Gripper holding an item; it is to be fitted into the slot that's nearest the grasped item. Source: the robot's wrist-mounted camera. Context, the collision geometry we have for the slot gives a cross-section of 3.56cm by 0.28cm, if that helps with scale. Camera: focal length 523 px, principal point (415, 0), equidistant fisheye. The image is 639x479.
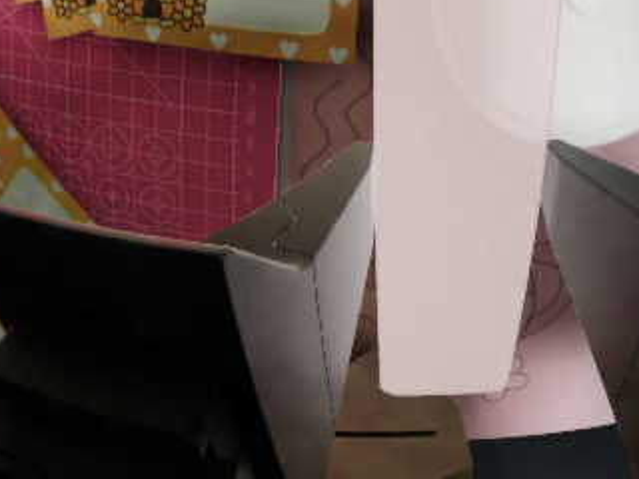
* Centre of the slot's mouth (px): (379, 434)
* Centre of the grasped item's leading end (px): (443, 392)
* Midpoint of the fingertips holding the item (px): (448, 166)
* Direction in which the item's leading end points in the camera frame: [-0.02, 0.98, 0.19]
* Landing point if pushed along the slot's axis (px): (440, 449)
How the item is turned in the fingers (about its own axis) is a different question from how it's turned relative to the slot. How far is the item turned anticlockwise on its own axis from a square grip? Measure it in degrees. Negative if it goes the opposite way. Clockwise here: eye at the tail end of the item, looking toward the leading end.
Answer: 0
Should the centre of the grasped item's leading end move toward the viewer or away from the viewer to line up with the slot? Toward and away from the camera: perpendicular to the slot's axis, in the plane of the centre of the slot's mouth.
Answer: Away
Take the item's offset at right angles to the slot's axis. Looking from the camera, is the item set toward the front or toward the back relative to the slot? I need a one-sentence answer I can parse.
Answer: It is set toward the front.
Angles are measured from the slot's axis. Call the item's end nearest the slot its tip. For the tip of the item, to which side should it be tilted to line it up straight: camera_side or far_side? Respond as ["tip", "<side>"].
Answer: ["tip", "camera_side"]
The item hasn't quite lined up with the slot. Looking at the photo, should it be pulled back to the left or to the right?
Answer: It should be pulled back to the left.
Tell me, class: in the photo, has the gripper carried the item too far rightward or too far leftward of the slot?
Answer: It has carried it too far rightward.
